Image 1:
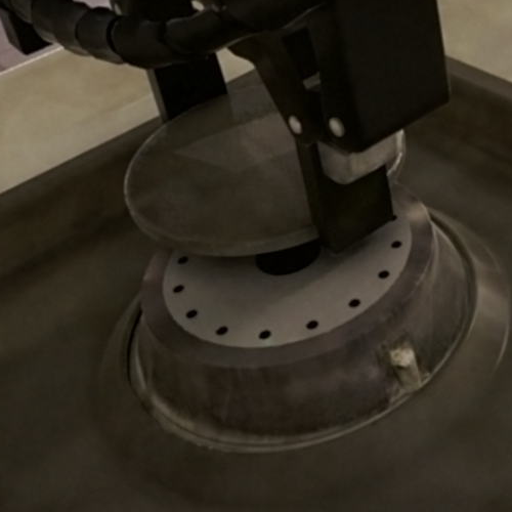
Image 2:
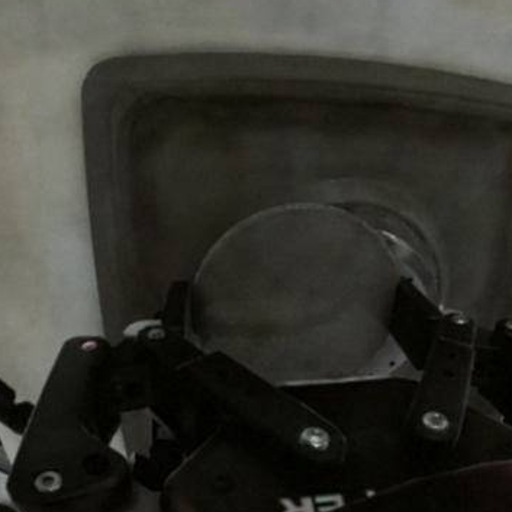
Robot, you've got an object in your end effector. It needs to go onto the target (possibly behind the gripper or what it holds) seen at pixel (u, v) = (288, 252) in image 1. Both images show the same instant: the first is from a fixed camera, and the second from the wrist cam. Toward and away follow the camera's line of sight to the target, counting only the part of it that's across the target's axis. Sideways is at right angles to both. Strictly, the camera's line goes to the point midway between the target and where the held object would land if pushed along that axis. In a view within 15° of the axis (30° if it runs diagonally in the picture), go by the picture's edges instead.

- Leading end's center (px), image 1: (269, 164)
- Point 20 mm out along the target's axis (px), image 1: (271, 194)
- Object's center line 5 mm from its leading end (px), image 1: (265, 150)
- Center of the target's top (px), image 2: (356, 326)
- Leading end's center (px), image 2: (298, 307)
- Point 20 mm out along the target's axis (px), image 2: (370, 352)
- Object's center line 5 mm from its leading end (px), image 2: (300, 313)
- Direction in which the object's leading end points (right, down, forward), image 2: [-0.04, -0.36, 0.93]
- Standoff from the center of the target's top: 9 mm
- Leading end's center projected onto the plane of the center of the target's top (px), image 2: (294, 297)
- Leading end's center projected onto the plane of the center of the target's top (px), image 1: (275, 187)

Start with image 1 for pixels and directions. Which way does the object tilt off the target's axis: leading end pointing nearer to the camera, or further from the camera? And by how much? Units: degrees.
Further, 1°

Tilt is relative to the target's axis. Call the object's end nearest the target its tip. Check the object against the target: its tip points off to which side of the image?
Left

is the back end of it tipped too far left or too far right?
right

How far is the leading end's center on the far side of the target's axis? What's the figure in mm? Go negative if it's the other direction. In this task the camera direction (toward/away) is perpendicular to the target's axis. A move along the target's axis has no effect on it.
32

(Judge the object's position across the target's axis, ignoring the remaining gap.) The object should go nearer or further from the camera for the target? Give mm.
Nearer, 32 mm.
